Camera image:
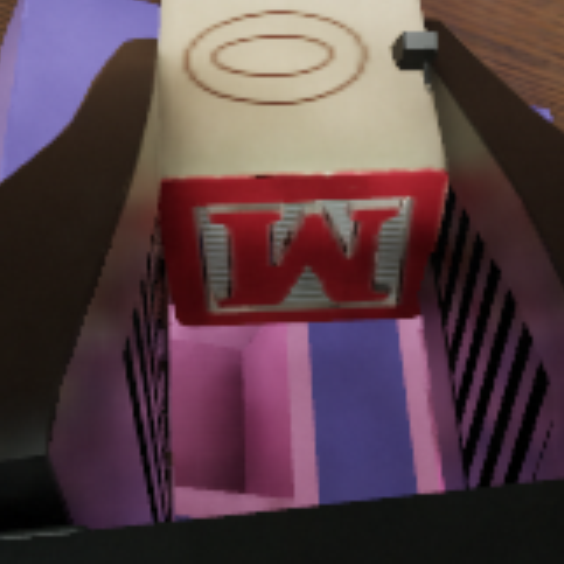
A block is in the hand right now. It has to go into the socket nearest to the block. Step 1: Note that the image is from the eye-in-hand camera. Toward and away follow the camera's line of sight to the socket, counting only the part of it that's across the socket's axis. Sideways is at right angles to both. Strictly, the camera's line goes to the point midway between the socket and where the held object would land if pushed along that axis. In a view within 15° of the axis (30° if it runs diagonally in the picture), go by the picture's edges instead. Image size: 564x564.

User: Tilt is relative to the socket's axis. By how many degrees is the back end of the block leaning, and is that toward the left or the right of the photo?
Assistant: 21°, toward the left.
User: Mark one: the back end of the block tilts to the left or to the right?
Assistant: left
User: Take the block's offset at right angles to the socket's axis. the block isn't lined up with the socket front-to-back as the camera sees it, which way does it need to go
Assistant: forward, toward the camera
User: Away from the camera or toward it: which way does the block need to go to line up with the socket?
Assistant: toward
